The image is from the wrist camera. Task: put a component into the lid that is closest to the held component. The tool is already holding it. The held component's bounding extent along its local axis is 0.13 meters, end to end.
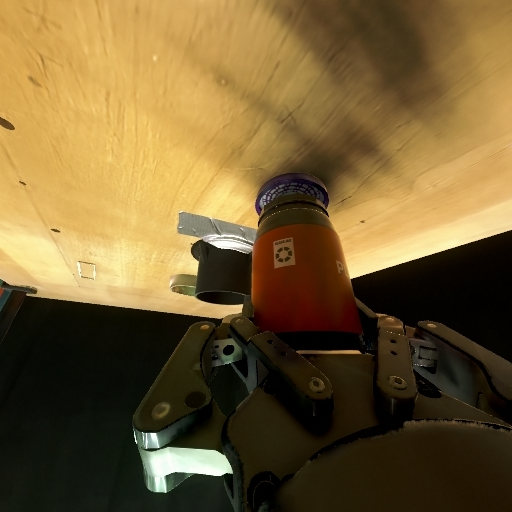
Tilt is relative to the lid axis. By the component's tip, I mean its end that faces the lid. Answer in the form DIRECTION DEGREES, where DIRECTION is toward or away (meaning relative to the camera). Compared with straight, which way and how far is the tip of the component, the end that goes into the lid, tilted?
away 2.4

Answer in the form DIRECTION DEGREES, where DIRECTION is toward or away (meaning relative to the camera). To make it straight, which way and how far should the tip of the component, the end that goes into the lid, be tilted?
toward 2.4

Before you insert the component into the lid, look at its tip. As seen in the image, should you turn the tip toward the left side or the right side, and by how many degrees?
The right side, 2.2 degrees

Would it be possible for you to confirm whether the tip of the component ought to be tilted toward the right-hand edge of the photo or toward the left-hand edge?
It ought to be tilted toward the right-hand edge.
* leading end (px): [291, 216]
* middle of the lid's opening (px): [290, 206]
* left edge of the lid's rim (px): [259, 210]
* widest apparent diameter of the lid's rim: 66 px
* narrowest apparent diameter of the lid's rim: 42 px
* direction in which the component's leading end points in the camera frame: [0.00, -0.88, 0.48]
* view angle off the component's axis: 51.3°
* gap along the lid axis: 10 mm
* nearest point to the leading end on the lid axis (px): [291, 215]
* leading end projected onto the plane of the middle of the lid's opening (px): [291, 208]
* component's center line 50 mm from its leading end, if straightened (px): [294, 267]
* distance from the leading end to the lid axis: 2 mm
